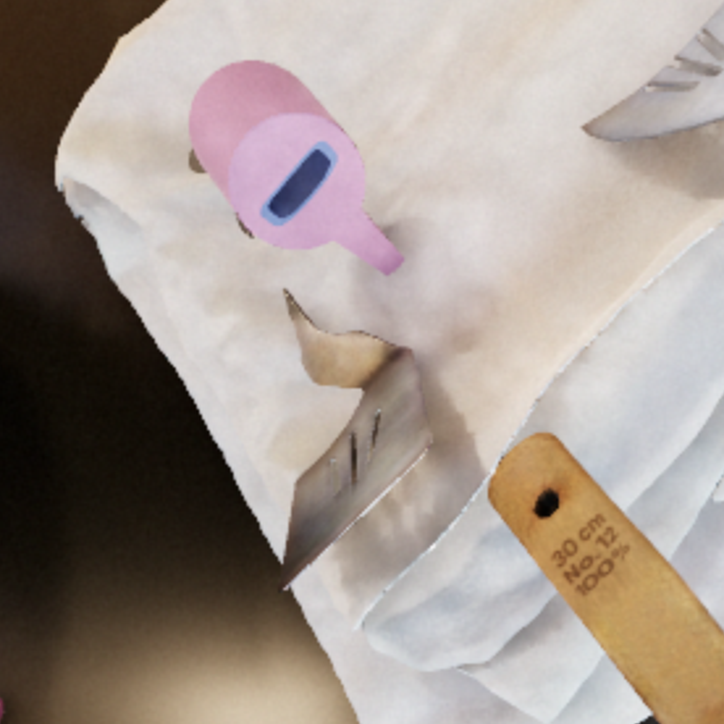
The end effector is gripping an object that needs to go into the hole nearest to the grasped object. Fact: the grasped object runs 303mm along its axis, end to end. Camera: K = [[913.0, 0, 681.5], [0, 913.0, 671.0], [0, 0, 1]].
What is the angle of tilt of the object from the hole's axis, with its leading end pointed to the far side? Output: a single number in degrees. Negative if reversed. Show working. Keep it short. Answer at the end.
If it were straight, the object would be seen about 51° from end-on
It's seen about 43° from end-on
Its rear end leans 51 - 43 = 8° to the near side, so its leading end points to the far side
Answer: 8
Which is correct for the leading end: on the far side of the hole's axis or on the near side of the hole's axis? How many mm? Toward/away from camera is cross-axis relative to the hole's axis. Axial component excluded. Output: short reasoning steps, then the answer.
Leading end at (515, 460), hole at (300, 185)
Gap along the axis ≈ 124.6 mm
Pushed straight in, it lands at (301, 186)
Its miss has a component of 1.4 px to the far side
Scale that way ≈ 3.47 px/mm
Offset = 1.4 / 3.47 = 0.4 mm
Answer: 0.4 mm to the far side
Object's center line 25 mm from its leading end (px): (566, 521)
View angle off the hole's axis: 33 degrees
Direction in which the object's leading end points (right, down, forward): [-0.55, -0.67, 0.51]
